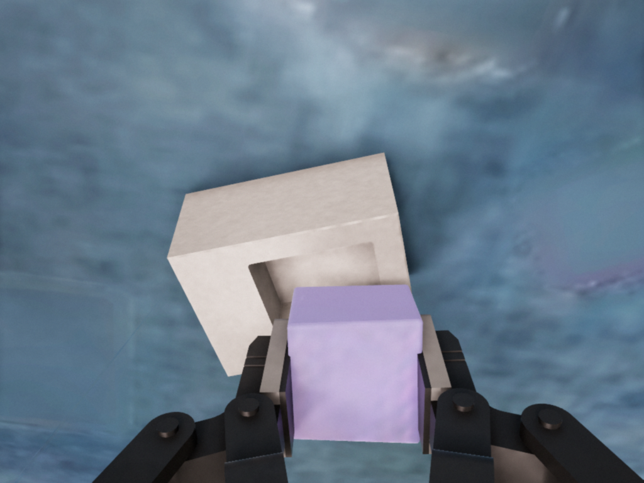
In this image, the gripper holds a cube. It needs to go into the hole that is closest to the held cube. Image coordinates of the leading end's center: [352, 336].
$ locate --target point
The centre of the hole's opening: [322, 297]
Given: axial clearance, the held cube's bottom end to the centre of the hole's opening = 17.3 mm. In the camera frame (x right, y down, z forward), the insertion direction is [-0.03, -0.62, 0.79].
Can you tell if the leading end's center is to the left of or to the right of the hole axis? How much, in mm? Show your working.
Leading end at [352, 336], hole at [322, 297]
Gap along the axis ≈ 17.3 mm
Pushed straight in, it lands at [349, 300]
Its miss has a component of 26.2 px to the right
Scale that way ≈ 2.77 px/mm
Offset = 26.2 / 2.77 = 9.5 mm
=> Right, 9.5 mm

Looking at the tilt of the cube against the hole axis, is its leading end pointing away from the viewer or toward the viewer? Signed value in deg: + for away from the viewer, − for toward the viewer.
+27

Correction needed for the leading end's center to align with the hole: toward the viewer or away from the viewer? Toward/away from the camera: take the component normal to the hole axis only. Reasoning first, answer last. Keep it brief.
Leading end at [352, 336], hole at [322, 297]
Gap along the axis ≈ 17.3 mm
Pushed straight in, it lands at [349, 300]
Its miss has a component of 5.4 px away from the viewer
Scale that way ≈ 2.0 px/mm
Offset = 5.4 / 2.0 = 2.7 mm
=> Toward

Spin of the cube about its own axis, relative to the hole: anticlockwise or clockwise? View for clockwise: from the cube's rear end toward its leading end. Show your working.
Across its leading end, its midline runs from [296, 337] to [408, 335]
Matched to the hole, that would run from [297, 347] to [407, 325]
So it's rolled about 10° clockwise
=> Clockwise

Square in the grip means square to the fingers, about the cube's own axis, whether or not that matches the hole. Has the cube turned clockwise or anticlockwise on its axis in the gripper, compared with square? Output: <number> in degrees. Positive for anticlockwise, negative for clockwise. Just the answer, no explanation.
0

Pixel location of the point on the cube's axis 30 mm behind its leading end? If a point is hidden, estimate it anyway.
[353, 374]

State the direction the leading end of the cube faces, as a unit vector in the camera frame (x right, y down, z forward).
[0.04, -0.20, 0.98]

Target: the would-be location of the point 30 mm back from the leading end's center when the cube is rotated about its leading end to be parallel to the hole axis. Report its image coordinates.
[359, 412]
